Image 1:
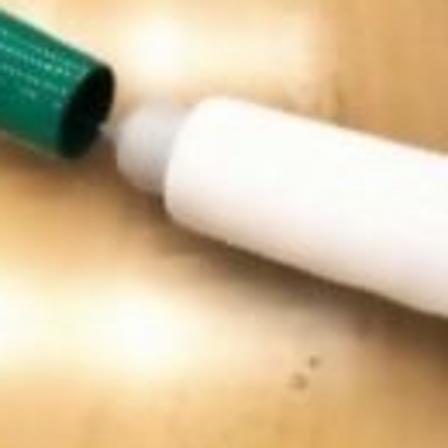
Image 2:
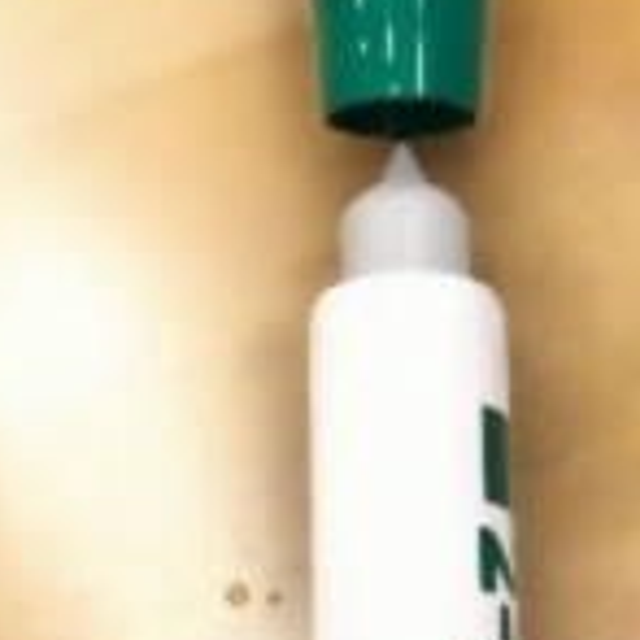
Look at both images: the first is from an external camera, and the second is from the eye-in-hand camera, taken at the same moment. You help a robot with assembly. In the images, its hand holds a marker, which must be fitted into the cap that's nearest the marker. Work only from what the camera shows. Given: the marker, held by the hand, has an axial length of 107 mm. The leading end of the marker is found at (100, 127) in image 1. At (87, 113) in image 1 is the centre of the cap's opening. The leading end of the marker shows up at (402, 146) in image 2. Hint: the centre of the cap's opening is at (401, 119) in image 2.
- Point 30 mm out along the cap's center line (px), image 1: (279, 202)
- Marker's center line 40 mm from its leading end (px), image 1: (371, 213)
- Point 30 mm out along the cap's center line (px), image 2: (406, 443)
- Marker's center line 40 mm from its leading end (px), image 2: (414, 569)
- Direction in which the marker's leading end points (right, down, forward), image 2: [-0.02, -0.95, 0.31]
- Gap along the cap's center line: 2.1 mm
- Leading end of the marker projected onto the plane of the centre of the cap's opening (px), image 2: (402, 124)
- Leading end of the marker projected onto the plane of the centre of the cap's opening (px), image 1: (88, 122)

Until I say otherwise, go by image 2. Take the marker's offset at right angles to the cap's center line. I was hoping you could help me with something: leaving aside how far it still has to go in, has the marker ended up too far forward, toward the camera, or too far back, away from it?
back

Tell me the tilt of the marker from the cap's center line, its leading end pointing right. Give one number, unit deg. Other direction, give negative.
-1

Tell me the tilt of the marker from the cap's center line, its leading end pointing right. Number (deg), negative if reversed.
-1

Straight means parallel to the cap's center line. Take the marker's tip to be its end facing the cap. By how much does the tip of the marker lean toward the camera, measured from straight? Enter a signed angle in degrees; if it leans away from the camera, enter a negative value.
-9°
